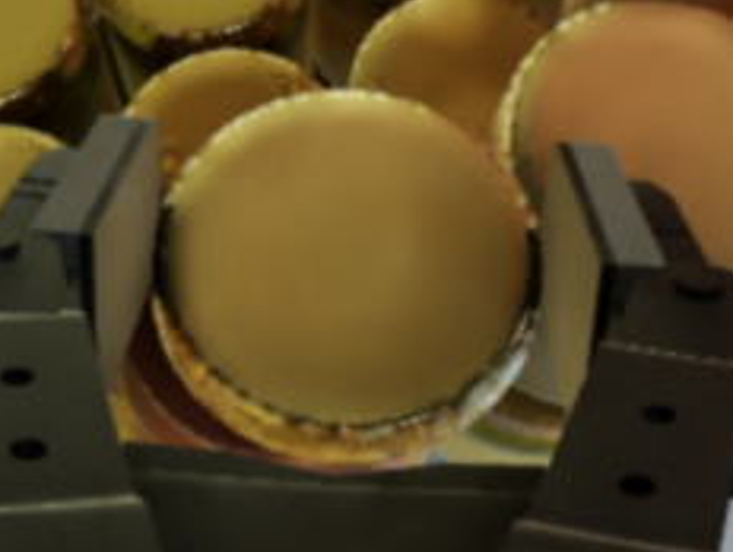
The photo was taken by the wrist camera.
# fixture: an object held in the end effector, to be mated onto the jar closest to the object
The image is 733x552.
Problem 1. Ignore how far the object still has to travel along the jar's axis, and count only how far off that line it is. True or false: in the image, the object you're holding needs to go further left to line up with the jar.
True
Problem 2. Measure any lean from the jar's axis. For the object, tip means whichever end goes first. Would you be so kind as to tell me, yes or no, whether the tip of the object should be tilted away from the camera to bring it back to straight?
Yes
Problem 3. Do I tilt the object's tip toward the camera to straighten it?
No.
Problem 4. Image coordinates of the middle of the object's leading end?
(346, 282)
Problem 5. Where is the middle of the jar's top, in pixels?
(272, 292)
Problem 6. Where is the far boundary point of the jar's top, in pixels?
(266, 147)
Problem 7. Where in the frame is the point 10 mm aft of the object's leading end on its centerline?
(348, 250)
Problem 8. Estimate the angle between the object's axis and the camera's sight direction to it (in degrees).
24°
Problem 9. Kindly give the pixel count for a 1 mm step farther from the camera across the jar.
6.9
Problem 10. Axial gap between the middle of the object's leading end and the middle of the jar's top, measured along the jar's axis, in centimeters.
0.46 cm
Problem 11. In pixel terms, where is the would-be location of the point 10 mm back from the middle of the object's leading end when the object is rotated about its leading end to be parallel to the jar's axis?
(347, 259)
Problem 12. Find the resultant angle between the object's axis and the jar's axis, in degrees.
7°
